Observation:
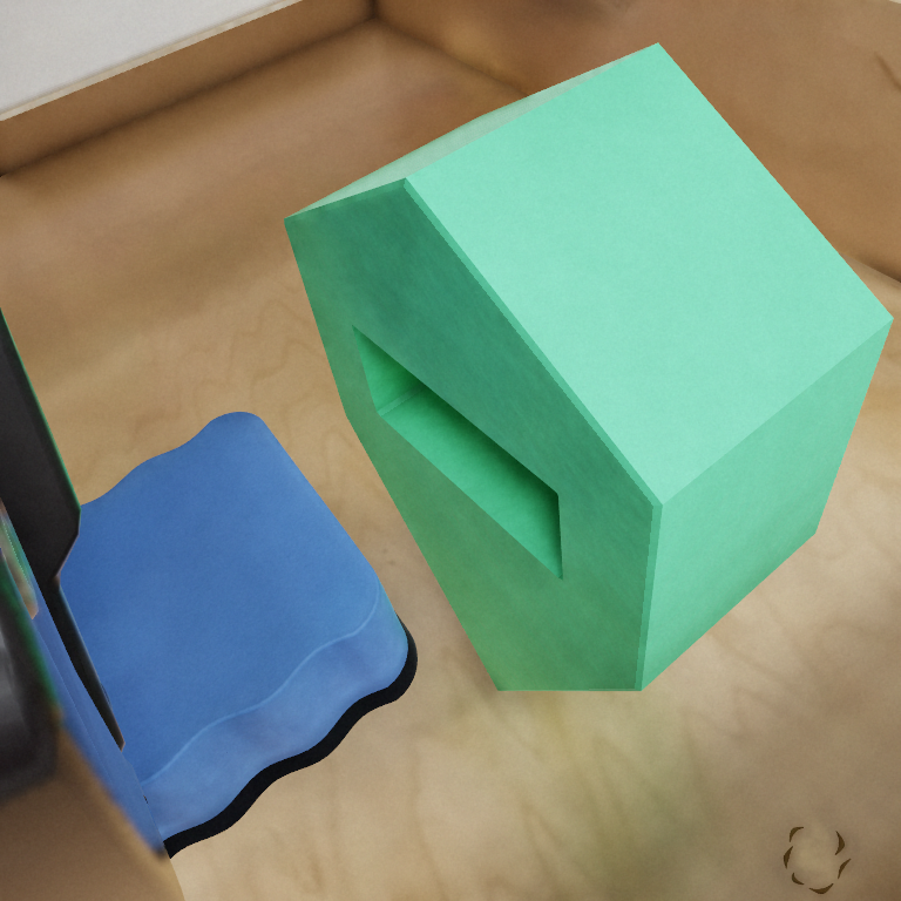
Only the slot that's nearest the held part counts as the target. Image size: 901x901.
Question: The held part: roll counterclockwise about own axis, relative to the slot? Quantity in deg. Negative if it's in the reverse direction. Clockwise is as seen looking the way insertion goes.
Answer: 1.7

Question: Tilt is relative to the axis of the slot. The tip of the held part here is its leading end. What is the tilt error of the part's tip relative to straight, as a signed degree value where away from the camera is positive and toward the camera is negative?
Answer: -7.5°

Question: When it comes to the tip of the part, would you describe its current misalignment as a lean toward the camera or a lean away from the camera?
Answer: Toward

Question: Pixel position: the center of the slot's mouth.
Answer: (452, 446)

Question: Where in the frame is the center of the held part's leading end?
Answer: (338, 524)

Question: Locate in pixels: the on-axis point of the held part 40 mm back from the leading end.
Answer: (121, 672)

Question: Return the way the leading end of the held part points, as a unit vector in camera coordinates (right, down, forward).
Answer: [0.81, -0.55, 0.21]

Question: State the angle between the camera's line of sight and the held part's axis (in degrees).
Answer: 87.2°

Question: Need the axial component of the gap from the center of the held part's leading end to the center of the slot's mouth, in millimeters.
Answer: 24.0 mm

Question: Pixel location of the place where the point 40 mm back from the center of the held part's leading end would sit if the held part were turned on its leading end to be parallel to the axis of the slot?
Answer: (116, 677)

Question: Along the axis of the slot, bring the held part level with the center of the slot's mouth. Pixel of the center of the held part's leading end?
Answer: (452, 446)
